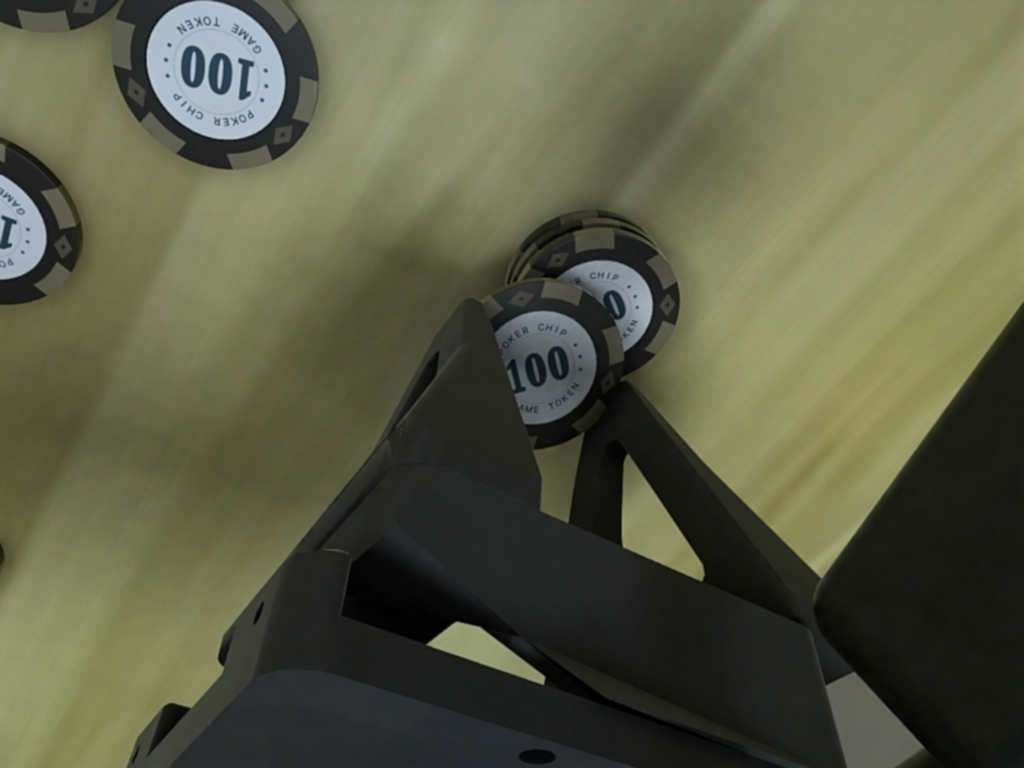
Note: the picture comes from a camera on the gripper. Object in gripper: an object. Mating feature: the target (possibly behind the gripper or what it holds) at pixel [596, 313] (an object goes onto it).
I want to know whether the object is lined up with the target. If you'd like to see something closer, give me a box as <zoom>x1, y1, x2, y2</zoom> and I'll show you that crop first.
<zoom>330, 10, 800, 480</zoom>
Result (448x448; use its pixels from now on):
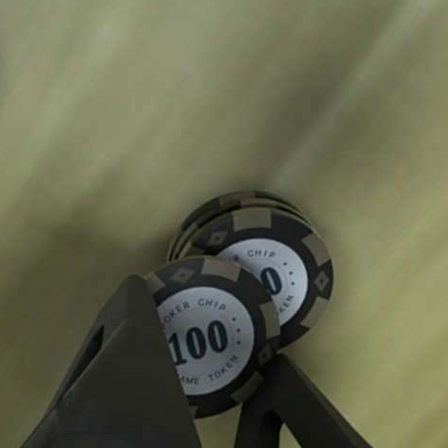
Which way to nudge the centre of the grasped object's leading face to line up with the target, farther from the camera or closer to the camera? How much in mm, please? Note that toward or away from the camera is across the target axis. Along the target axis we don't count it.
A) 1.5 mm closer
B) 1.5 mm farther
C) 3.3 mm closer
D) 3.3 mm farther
A
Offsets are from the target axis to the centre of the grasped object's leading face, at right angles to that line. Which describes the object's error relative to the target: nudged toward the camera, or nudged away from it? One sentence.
It's nudged away from the camera.
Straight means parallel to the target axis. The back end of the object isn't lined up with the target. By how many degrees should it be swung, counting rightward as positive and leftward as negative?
-10°
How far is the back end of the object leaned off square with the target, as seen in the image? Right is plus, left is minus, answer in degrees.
10°
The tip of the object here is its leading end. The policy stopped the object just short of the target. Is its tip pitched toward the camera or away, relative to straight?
Its tip is pitched away from the camera.
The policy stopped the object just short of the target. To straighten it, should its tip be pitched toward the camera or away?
Its tip should be pitched toward the camera.
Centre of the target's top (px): (254, 288)
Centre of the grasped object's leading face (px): (195, 337)
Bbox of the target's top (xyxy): [173, 213, 333, 356]
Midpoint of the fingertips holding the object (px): (198, 332)
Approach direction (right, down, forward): [-0.09, -0.55, 0.83]
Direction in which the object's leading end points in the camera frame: [-0.22, -0.36, 0.91]
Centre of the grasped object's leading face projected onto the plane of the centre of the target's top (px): (190, 313)
